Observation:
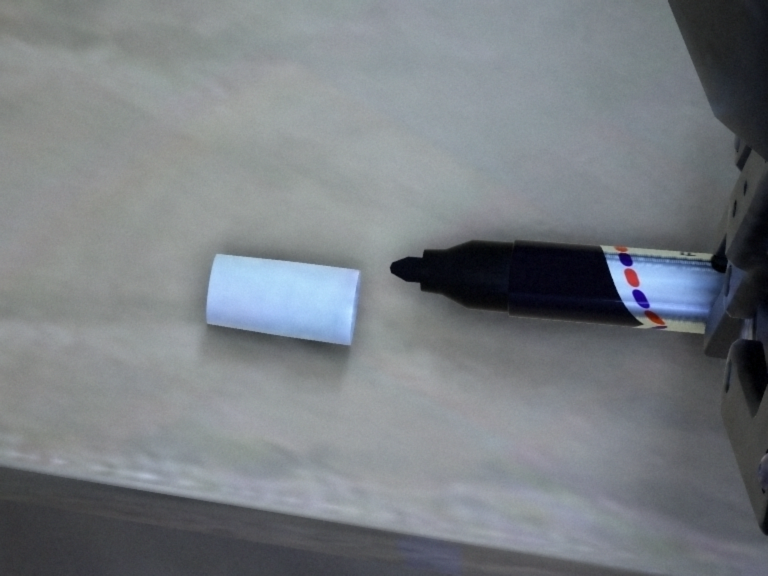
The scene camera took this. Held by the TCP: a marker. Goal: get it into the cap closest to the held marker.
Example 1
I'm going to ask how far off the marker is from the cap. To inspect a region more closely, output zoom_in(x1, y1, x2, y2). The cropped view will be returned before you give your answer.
zoom_in(290, 100, 540, 350)
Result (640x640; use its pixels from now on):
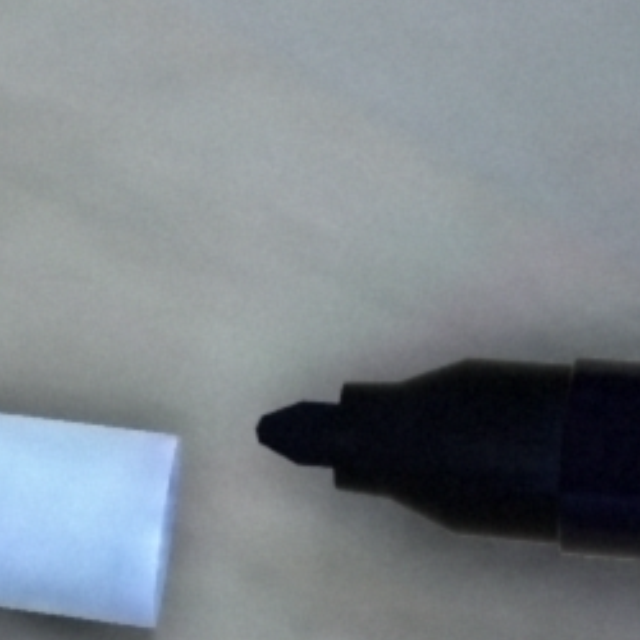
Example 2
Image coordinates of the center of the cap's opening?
(166, 532)
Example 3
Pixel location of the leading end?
(255, 429)
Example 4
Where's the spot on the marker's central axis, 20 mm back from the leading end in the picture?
(524, 451)
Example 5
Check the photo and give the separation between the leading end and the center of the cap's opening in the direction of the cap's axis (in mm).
6 mm
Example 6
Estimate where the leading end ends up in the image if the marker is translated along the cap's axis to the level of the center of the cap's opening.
(181, 419)
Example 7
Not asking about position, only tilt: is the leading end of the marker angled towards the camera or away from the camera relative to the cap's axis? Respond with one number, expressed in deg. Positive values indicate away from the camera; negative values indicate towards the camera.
5
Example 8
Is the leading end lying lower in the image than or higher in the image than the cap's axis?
Higher
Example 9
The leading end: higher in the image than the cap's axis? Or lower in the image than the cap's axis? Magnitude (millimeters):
Higher, 8 mm
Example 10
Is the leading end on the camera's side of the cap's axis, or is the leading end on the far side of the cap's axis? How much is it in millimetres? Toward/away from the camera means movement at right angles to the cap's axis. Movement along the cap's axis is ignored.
Unclear from this view: somewhere between 12 mm to the camera's side and 3 mm to the far side. I'd look again from closer, or from another side.
